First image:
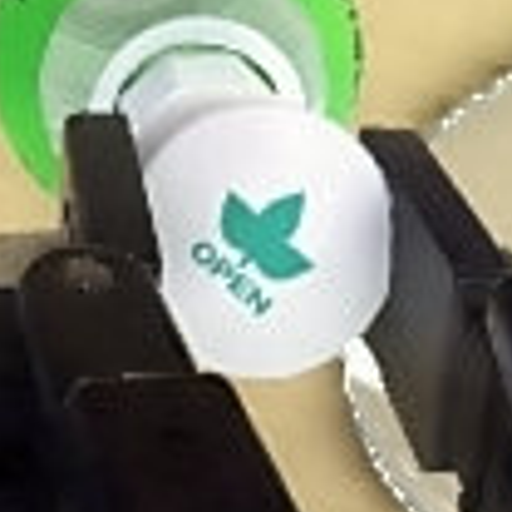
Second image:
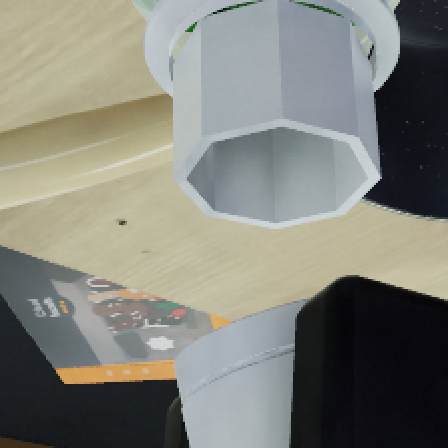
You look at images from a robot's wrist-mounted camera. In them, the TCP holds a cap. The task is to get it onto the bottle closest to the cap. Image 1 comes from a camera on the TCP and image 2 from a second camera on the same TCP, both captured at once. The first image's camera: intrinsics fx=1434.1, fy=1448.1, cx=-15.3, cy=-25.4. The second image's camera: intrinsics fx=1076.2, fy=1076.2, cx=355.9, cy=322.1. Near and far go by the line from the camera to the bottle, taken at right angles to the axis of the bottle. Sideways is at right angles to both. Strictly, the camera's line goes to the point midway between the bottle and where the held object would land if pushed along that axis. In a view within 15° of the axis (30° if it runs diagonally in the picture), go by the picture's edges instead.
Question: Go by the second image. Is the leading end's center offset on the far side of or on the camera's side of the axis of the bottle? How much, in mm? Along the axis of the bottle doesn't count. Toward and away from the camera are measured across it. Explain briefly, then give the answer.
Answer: The second image: leading end at (304, 335), bottle at (278, 179)
The first image: leading end at (228, 210), bottle at (212, 169)
Let g be the gap along the axis, d the offset away from the second image's camera, and s the offset to the right in the second image
s ≈ 2.2 mm
In the second image it looks 17.6 mm out along the axis: 0.85 g + 0.52 d - 0.01 s = 17.6
In the first image it looks 0.2 mm across the axis (right is positive): 0.99 d - 0.11 s = 0.2
Solving: g = 20.5 mm, d = 0.4 mm
So: far side, 0.4 mm
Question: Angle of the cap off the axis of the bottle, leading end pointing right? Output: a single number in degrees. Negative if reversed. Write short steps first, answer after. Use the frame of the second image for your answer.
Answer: Leading end at (304, 335)
10 mm back along its center line: (325, 419)
If it were straight, that would be at (308, 419)
The difference has a component of 17.0 px right
At about 9.08 px/mm, that's 17.0 / 9.08 = 1.9 mm
Its rear end leans asin(1.9 / 10) = 11° that way, so its leading end points left
So: -11
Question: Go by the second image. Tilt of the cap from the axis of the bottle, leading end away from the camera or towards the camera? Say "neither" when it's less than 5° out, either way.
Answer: towards
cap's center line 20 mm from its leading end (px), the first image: (260, 237)
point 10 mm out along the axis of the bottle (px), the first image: (222, 196)
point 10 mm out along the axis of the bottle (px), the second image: (281, 252)
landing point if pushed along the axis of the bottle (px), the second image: (296, 180)
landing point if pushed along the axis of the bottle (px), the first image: (208, 153)
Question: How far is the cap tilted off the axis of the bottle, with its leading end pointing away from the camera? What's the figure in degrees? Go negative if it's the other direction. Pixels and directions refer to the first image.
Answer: +12
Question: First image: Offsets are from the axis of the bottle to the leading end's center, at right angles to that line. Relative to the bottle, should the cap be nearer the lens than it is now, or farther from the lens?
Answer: Farther
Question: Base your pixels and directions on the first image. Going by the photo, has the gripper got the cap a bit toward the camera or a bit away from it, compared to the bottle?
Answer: A bit toward the camera, 2.2 mm.
